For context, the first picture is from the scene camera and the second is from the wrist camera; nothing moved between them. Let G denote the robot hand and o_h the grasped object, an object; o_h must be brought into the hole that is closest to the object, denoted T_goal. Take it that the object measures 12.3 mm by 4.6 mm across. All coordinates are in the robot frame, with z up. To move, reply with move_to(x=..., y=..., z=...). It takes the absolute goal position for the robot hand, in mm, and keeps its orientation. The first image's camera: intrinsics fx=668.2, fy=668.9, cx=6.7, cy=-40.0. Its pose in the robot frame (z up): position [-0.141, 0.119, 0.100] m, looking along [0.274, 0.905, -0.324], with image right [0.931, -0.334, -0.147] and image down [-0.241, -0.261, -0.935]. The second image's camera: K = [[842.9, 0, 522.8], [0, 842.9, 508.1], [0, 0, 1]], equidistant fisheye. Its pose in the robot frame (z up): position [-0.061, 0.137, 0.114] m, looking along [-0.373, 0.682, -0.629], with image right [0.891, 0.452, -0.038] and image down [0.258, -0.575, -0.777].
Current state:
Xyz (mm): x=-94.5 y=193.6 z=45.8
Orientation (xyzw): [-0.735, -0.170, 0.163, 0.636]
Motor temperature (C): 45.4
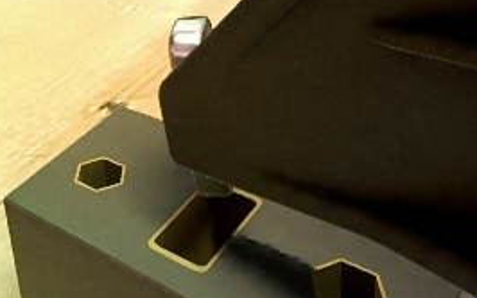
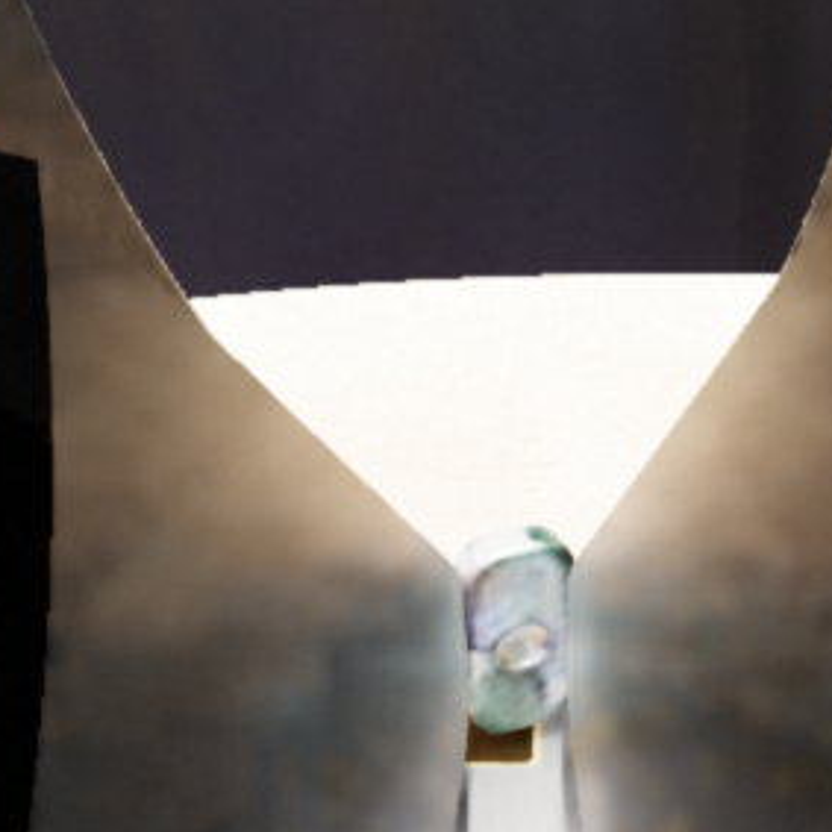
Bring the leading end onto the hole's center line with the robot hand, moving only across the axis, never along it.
move_to(x=-99.5, y=189.8, z=45.8)
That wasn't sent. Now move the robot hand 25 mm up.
move_to(x=-94.5, y=193.6, z=70.8)
